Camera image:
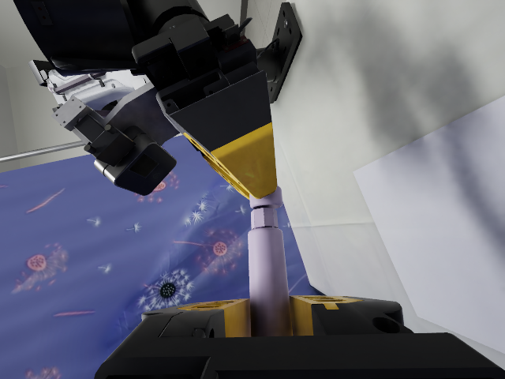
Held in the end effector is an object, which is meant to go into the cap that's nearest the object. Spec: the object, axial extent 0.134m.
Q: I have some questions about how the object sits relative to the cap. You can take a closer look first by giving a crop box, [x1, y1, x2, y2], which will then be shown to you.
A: [210, 160, 360, 310]
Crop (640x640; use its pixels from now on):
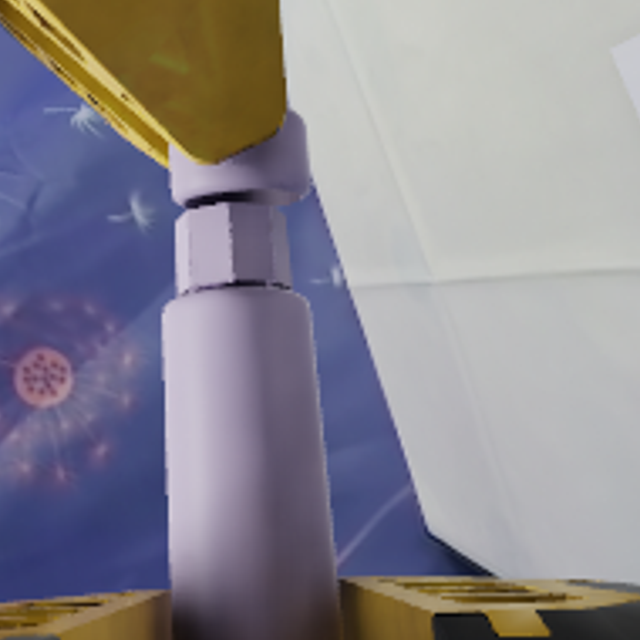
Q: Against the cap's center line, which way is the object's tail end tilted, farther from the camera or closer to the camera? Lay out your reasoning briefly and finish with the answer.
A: If it were straight, the object would be seen about 81° from end-on
It's seen about 73° from end-on
Its tail end leans 81 - 73 = 8° closer to the camera, so its leading end points farther from the camera
Answer: closer
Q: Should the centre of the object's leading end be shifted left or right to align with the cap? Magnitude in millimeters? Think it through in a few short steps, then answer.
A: Leading end at (230, 219), cap at (242, 200)
Gap along the axis ≈ 2.8 mm
Pushed straight in, it lands at (228, 201)
Its miss has a component of 13.6 px left
Scale that way ≈ 6.51 px/mm
Offset = 13.6 / 6.51 = 2.1 mm
Answer: right, 2.1 mm
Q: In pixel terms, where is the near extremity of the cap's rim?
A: (242, 189)
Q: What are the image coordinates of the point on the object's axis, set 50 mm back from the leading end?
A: (254, 591)
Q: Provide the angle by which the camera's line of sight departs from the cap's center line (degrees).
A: 80 degrees
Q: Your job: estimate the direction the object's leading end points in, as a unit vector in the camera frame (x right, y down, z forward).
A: [-0.04, -0.92, 0.40]
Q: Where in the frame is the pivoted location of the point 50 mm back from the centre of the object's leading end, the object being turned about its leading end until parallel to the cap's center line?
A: (255, 580)
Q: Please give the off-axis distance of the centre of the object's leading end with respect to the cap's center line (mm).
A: 2.1 mm
